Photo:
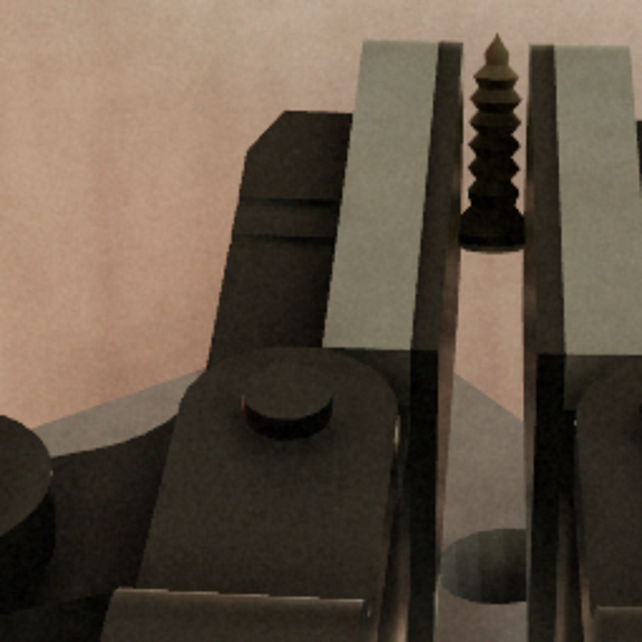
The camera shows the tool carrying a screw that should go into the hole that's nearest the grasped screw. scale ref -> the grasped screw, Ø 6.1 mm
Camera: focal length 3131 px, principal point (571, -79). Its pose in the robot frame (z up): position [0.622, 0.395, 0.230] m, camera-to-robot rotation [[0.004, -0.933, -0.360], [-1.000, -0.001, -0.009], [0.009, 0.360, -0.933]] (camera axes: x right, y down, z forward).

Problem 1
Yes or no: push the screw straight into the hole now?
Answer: No. Tilt the screw's tail end 4° left and 15° closer to the camera, pivoting on its leading end. Shift the screw 2.0 mm closer to the camera. Then guide it straight in.
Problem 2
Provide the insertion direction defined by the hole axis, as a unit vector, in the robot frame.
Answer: [-1.00, -0.04, 0.00]
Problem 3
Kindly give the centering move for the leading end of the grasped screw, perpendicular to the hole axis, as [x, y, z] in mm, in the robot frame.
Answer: [0.0, 0.3, 2.0]
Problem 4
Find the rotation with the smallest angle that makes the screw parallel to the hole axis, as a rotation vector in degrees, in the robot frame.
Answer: [1, -15, 4]
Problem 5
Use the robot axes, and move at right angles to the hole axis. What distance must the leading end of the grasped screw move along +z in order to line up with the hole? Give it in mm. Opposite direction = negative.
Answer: +2.0
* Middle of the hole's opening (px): (503, 565)
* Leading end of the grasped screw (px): (491, 248)
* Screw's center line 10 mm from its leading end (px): (495, 104)
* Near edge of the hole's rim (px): (505, 604)
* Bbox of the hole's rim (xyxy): [433, 528, 572, 604]
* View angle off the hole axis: 57°
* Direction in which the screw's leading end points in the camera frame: [-0.03, 0.99, 0.10]
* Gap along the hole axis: 24.1 mm
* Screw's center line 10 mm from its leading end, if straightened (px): (484, 116)
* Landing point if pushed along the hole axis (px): (507, 549)
